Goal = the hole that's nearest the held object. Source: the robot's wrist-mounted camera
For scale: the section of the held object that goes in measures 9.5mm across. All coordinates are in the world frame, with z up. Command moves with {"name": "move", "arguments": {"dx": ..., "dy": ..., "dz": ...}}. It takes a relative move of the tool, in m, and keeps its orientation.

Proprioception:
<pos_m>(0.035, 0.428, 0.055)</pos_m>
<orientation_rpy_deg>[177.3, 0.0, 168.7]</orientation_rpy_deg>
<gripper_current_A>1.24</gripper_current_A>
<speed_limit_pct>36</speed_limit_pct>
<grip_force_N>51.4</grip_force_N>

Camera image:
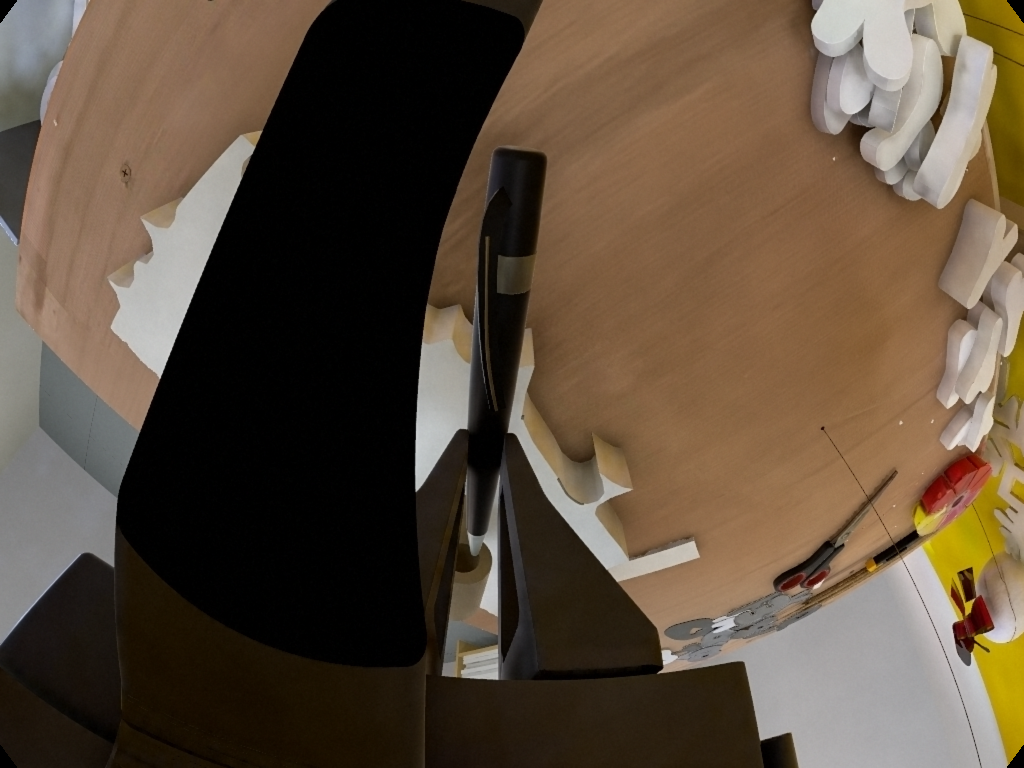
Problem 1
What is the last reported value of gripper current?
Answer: 1.24 A
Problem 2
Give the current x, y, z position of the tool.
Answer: (0.035, 0.428, 0.055)
